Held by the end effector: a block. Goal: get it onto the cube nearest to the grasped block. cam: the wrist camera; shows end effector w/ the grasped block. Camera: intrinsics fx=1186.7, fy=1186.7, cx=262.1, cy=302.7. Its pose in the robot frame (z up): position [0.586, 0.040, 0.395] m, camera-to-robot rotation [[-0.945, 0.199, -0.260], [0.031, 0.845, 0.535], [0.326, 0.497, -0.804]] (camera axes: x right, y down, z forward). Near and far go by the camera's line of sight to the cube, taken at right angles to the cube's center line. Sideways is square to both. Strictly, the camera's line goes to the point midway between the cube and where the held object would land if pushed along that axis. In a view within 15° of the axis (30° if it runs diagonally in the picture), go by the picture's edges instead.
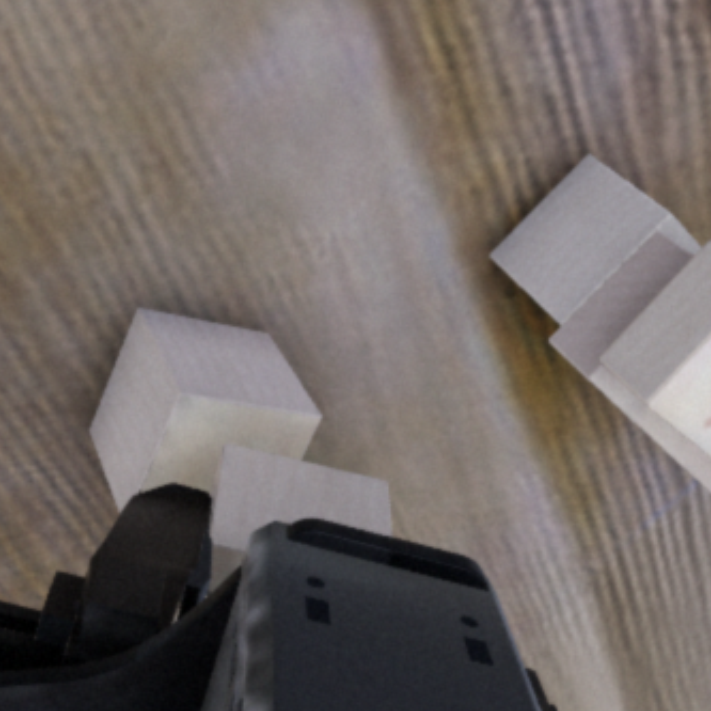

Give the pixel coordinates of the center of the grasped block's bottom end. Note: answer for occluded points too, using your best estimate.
(286, 526)

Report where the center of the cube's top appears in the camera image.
(224, 471)

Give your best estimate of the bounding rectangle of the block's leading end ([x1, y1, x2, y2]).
[188, 439, 389, 607]

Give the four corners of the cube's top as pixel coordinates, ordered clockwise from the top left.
(179, 392), (325, 416), (264, 542), (121, 527)

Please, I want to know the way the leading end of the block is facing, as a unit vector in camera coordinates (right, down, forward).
[0.06, -0.44, 0.90]

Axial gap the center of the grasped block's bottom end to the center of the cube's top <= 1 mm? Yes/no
No

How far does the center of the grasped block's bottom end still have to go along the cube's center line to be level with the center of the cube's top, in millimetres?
14.8 mm

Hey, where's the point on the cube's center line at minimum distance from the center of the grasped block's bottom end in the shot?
(250, 524)

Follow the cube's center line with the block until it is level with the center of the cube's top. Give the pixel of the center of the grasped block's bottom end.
(258, 474)

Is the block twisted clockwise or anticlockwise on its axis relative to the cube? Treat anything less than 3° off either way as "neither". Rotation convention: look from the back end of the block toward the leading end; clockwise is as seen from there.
Anticlockwise

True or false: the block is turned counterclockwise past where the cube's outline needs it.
True

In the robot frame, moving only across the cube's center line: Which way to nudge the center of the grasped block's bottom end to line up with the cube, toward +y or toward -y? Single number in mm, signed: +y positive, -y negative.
-2.7

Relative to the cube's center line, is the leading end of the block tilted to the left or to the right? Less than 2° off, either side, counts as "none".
Right

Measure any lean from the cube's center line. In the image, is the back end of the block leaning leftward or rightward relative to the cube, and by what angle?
Leftward, 19°

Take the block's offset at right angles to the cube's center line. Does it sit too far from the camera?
Yes.

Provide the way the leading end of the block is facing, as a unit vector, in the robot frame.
[-0.38, 0.11, -0.92]

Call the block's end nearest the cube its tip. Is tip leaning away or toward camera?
away

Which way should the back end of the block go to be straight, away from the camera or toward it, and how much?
Away from the camera, 14 degrees.

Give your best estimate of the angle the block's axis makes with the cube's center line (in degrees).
23°
